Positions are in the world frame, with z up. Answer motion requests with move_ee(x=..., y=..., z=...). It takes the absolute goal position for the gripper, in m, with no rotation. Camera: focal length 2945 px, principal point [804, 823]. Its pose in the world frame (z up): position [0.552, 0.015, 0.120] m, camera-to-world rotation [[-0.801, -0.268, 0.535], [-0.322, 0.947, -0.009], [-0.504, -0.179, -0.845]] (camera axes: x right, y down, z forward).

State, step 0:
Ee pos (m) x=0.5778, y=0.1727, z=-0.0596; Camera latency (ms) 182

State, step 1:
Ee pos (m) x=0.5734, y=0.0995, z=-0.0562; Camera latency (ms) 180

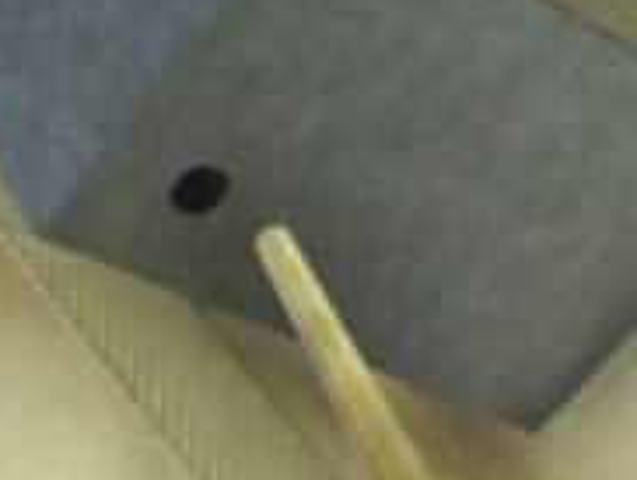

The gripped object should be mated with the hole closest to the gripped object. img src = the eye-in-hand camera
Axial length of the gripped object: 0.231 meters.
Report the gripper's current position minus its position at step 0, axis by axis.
x=-0.0044, y=-0.0732, z=0.0034

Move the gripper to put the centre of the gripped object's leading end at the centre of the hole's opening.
move_ee(x=0.5837, y=0.0968, z=-0.0563)
